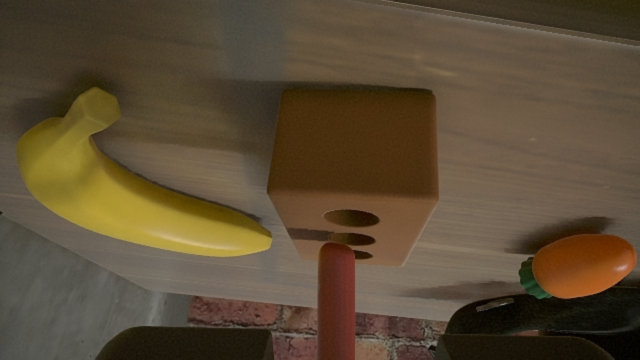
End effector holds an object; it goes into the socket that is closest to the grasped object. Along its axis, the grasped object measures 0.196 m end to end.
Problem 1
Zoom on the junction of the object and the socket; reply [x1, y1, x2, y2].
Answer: [220, 180, 400, 360]
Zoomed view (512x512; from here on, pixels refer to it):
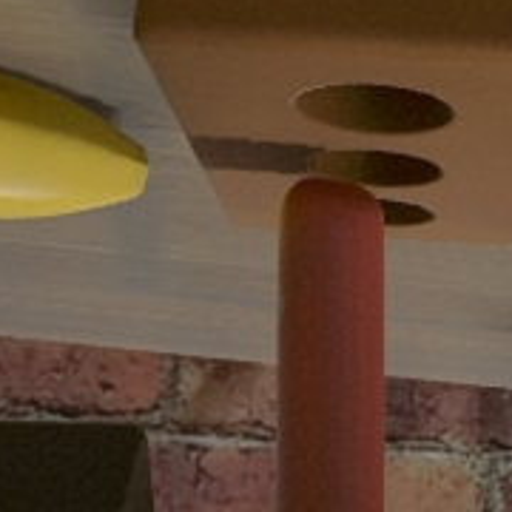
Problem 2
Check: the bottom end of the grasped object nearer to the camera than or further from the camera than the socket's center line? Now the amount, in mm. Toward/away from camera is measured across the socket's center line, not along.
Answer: nearer, 2.8 mm
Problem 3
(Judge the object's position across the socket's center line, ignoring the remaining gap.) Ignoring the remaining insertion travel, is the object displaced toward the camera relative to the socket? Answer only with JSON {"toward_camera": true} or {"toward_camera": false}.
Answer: {"toward_camera": true}
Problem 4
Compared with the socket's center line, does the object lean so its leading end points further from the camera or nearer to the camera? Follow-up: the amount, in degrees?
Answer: further, 2°
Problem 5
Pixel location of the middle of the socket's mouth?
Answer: (373, 169)
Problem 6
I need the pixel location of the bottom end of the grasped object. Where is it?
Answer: (331, 182)
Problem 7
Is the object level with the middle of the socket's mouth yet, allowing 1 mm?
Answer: no
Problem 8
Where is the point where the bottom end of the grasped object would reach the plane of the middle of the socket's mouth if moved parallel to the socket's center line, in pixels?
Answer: (332, 160)
